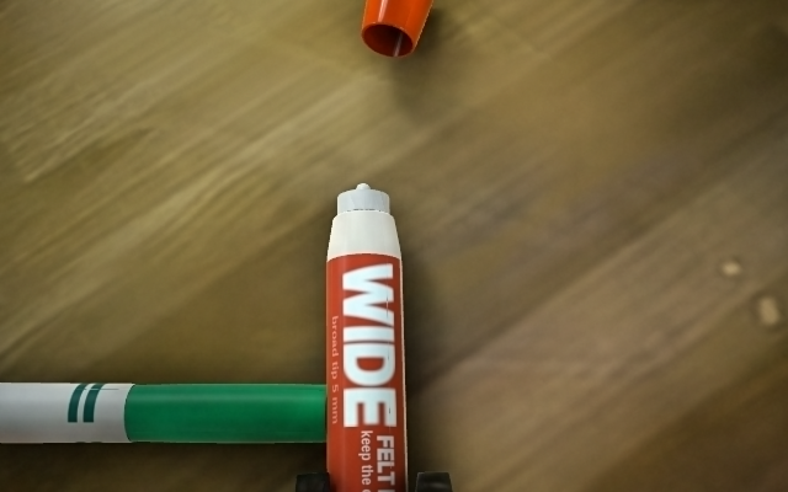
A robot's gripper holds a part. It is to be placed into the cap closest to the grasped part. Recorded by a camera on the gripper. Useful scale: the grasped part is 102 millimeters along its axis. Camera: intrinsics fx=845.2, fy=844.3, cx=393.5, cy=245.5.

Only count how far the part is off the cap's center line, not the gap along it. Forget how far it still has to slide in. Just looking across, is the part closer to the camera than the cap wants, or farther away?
farther away
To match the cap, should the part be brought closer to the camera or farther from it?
Closer
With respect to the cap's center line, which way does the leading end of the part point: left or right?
left
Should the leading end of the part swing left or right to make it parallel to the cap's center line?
right
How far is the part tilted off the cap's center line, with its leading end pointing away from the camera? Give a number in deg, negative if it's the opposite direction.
-3.5
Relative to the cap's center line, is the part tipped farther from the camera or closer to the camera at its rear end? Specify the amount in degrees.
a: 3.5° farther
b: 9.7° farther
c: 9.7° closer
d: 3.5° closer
a
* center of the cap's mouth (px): [387, 40]
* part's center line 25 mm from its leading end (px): [364, 282]
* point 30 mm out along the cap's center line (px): [360, 139]
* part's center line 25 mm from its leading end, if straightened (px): [337, 276]
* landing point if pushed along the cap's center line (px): [399, 50]
